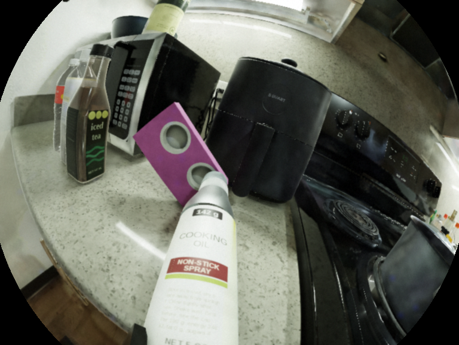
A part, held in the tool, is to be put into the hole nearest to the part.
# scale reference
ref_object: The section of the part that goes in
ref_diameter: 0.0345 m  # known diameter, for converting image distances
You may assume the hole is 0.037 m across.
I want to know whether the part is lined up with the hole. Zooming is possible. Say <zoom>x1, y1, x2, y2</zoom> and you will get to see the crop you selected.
<zoom>170, 150, 290, 270</zoom>
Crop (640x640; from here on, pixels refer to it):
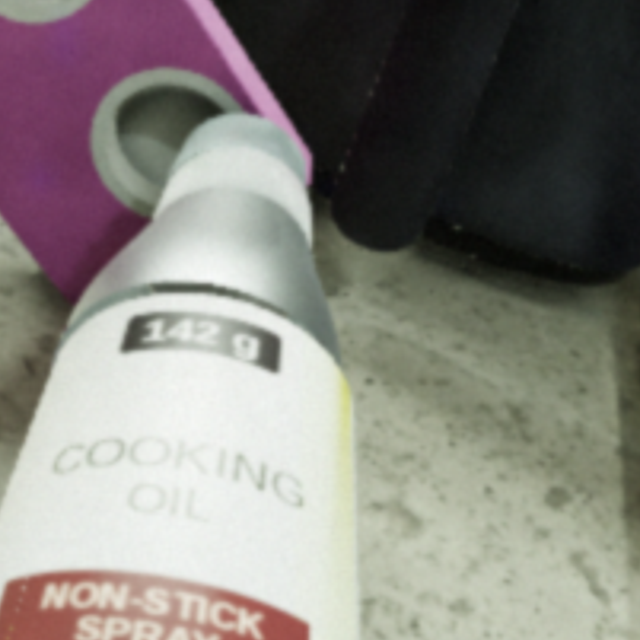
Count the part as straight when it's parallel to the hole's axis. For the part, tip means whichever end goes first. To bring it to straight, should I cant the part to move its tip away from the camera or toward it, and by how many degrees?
Tip away from the camera, 3°
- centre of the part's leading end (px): (242, 170)
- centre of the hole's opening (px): (172, 149)
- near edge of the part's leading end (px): (260, 114)
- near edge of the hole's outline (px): (189, 86)
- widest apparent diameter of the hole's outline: 137 px
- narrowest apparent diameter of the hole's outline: 122 px
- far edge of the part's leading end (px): (225, 222)
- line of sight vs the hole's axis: 25 degrees
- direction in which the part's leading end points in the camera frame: [0.01, -0.42, 0.91]
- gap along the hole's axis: 8 mm
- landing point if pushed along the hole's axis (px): (244, 157)
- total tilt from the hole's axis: 3 degrees
